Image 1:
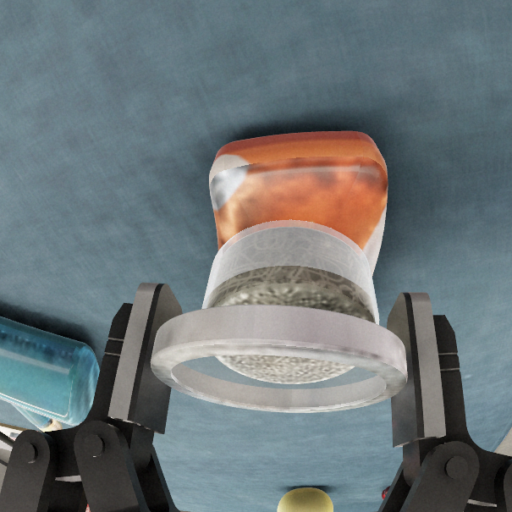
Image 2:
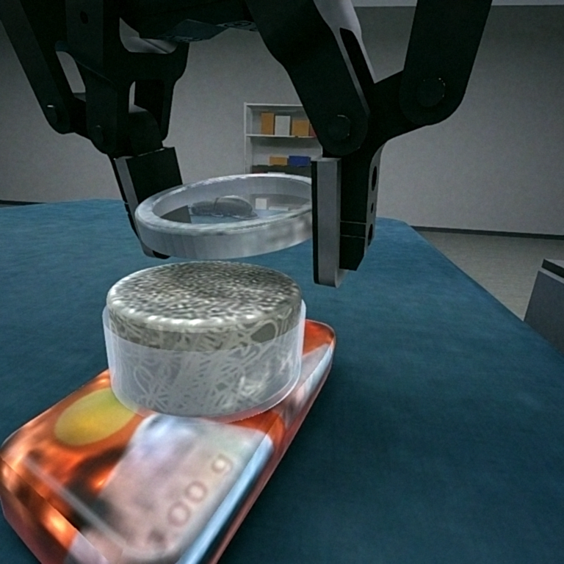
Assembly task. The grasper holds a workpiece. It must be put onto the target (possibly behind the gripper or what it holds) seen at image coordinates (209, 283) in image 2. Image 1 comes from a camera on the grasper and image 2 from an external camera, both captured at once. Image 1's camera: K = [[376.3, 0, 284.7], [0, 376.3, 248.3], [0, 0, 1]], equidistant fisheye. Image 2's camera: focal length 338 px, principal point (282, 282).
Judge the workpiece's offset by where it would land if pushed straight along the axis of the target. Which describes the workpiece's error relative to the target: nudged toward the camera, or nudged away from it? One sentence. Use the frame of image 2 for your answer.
It's nudged away from the camera.

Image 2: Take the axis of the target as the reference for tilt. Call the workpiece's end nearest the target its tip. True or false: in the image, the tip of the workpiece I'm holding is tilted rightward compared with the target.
True

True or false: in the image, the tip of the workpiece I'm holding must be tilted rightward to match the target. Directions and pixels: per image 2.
False

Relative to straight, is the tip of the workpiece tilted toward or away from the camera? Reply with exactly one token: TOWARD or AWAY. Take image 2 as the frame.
AWAY

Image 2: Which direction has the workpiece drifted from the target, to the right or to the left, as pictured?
It has drifted to the right.

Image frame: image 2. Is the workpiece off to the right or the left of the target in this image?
The right

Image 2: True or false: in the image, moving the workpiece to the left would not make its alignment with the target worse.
True
